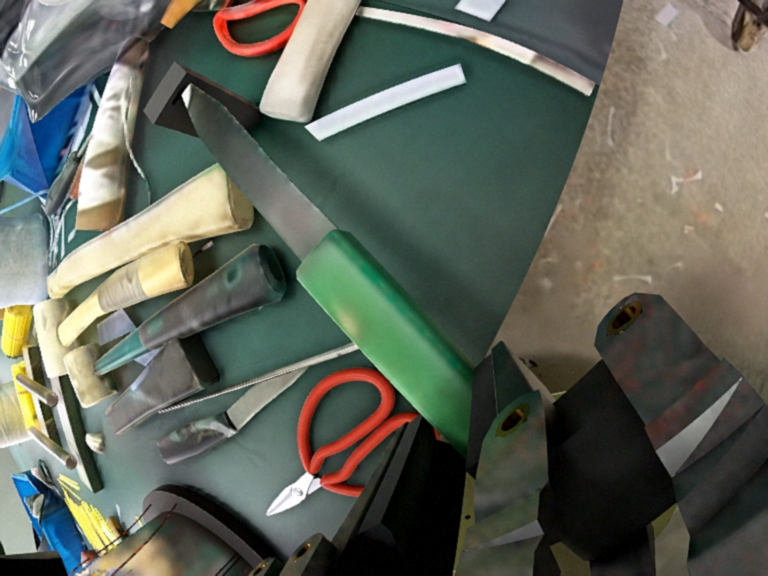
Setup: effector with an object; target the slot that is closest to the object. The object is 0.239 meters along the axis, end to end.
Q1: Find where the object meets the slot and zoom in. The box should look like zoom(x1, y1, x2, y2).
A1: zoom(140, 30, 240, 130)
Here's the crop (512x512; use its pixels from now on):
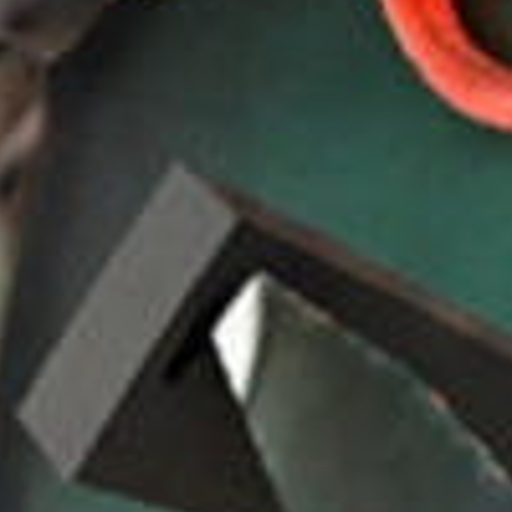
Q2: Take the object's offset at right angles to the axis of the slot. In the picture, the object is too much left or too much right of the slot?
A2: Too much right
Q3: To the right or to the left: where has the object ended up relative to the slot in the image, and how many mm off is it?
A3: To the right, 4.9 mm
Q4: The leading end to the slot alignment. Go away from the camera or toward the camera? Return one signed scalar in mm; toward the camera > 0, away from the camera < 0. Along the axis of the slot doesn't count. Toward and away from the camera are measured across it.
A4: -1.1
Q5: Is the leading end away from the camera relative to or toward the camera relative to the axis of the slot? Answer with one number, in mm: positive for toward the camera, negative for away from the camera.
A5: 1.1
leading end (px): (239, 305)
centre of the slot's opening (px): (200, 334)
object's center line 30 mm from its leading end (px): (354, 432)
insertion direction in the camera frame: [-0.70, -0.71, 0.13]
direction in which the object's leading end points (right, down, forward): [-0.68, -0.71, 0.18]
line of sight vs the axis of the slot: 37 deg
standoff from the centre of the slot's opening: 2.7 mm
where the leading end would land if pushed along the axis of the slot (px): (229, 295)
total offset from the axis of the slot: 5.0 mm
